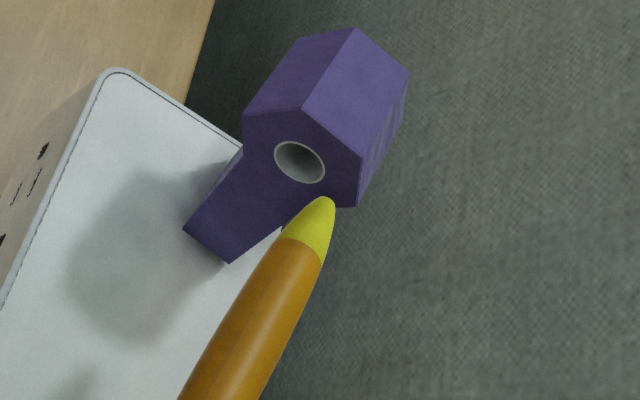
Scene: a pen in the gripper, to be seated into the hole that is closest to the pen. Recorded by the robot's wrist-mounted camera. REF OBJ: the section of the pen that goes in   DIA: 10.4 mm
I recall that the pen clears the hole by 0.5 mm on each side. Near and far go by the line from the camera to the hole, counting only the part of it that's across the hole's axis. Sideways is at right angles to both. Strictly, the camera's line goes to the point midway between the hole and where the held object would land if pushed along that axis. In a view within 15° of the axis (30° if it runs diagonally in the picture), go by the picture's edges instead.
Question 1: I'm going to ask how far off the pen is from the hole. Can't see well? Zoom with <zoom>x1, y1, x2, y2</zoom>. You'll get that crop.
<zoom>210, 70, 510, 370</zoom>
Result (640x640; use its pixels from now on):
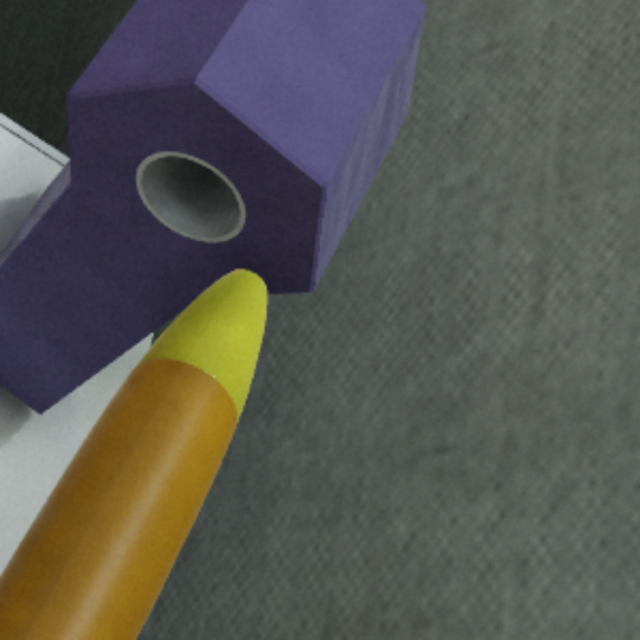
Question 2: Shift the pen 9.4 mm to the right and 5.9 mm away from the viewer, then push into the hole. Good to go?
No. That move goes the wrong way. Tilt the pen's back end 3.7° away from the viewer, pivoting on its leading end. Shift the pen 9.4 mm to the left and 5.9 mm away from the viewer. Then slide it straight in.
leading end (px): [247, 283]
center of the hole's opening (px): [190, 198]
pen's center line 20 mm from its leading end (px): [166, 432]
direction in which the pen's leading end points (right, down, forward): [0.37, -0.66, 0.65]
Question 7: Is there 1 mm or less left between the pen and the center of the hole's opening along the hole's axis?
no
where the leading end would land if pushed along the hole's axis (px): [287, 213]
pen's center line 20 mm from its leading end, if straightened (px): [160, 437]
